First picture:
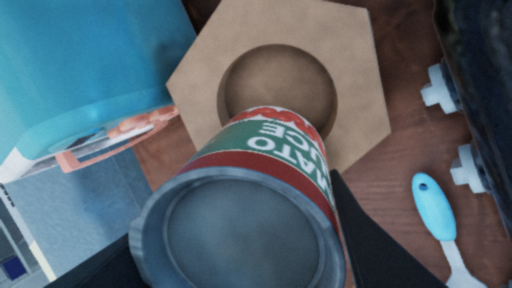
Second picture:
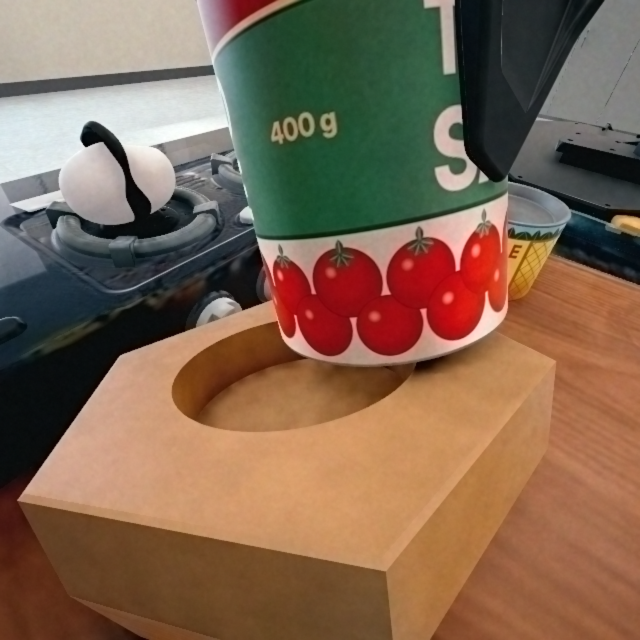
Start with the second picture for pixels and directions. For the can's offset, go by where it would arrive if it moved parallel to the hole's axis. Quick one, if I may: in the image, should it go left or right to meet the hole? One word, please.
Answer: left
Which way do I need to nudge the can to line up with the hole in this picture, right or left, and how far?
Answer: Left, 28.1 mm
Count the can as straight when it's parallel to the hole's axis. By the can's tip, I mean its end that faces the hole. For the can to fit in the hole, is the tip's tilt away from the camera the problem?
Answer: Yes
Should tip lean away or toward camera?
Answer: toward
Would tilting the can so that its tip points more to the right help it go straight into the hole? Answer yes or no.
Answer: no
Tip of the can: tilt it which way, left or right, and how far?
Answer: 3.1° to the left
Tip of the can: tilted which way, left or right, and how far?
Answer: 3.1° to the right
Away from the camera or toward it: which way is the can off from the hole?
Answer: away
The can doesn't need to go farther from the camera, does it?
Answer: No, it doesn't.
